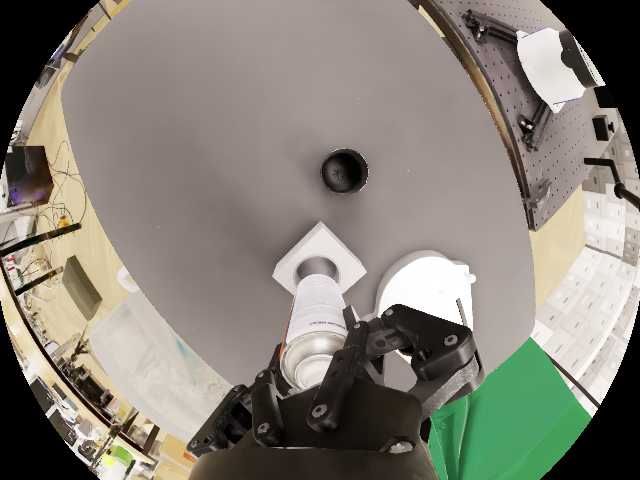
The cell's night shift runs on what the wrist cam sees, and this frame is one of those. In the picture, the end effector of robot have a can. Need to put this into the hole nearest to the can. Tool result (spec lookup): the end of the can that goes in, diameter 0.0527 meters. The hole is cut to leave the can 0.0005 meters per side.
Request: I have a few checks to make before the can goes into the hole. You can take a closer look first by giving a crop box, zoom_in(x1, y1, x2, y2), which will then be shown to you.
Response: zoom_in(220, 230, 460, 470)
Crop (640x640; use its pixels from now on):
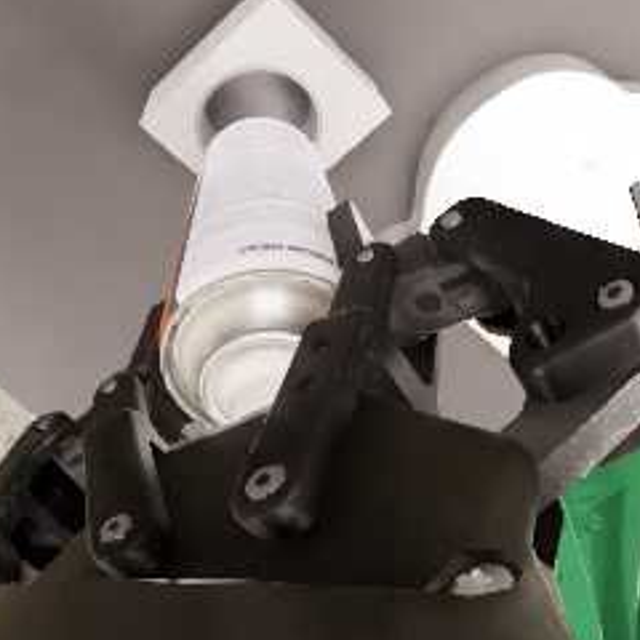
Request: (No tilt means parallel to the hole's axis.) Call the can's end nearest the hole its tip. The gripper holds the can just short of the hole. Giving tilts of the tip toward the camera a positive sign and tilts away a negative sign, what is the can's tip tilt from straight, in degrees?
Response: -9°
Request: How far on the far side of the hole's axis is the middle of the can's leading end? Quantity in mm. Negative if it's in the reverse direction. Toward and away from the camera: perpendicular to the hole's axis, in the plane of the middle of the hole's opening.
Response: 18
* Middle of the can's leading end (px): (260, 172)
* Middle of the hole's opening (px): (259, 126)
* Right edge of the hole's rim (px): (318, 121)
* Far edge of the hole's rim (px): (263, 177)
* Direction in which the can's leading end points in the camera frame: [-0.02, -0.09, 1.00]
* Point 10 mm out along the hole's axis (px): (260, 135)
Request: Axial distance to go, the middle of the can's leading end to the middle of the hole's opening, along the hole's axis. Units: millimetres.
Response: Unclear at this size: about 0 to 28 mm. A closer look would help.
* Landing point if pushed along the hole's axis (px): (259, 160)
